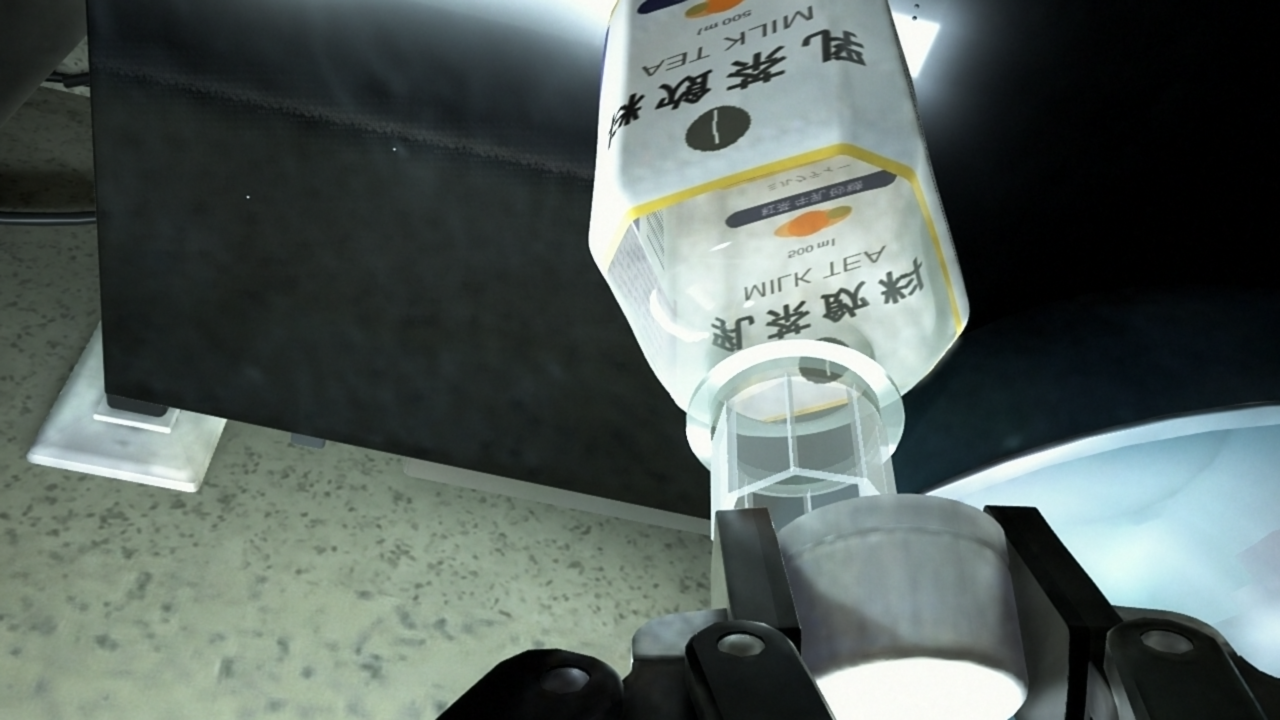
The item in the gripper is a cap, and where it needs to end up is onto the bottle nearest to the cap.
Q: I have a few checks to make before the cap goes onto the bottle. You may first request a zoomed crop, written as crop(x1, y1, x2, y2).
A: crop(490, 60, 1150, 720)
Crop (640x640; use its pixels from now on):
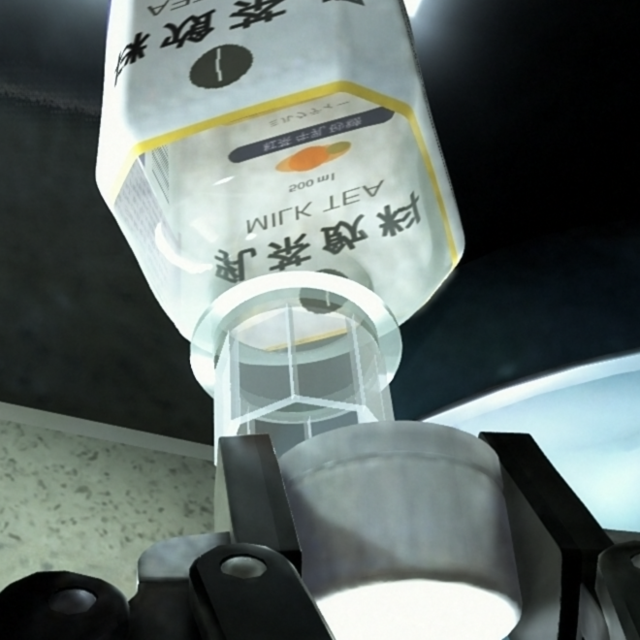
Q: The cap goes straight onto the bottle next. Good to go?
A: No. Swing the cap's rear end 12° nearer to the camera, pivoting on its leading end. Shift the cap 10.4 mm to the left and 2.6 mm further from the camera. Then guide it straight on.
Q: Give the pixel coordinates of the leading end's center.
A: (381, 473)
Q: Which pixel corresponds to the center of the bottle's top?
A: (305, 456)
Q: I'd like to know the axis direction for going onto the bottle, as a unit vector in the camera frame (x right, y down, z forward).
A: [0.03, -0.68, 0.73]
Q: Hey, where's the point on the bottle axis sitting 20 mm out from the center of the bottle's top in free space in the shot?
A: (315, 573)
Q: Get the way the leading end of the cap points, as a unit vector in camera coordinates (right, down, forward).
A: [0.01, -0.82, 0.58]
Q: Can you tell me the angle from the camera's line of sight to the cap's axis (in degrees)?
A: 64°
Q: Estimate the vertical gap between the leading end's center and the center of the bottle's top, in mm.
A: 6.4 mm
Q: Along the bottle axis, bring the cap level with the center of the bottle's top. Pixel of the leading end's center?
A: (376, 438)
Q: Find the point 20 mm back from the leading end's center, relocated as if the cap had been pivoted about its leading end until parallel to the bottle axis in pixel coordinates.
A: (399, 599)
